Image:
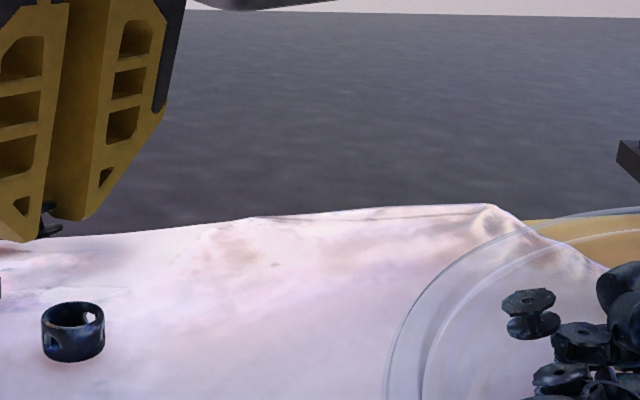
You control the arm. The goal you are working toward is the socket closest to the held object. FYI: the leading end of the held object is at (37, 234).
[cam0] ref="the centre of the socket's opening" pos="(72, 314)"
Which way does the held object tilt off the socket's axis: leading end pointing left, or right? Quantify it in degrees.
right, 10°
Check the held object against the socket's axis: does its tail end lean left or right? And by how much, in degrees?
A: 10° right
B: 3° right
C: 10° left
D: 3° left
C
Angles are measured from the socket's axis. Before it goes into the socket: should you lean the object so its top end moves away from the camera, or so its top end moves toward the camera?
toward
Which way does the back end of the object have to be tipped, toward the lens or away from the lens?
Toward the lens
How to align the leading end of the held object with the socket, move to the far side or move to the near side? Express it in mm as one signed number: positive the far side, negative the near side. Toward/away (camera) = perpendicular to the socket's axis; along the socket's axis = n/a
-4.5
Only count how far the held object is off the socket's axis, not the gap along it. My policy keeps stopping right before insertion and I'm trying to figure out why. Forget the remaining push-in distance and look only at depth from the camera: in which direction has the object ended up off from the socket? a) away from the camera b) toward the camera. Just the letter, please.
a
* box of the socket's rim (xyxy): [46, 302, 98, 326]
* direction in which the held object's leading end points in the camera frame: [0.16, 0.96, 0.22]
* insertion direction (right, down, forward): [-0.07, 0.94, 0.35]
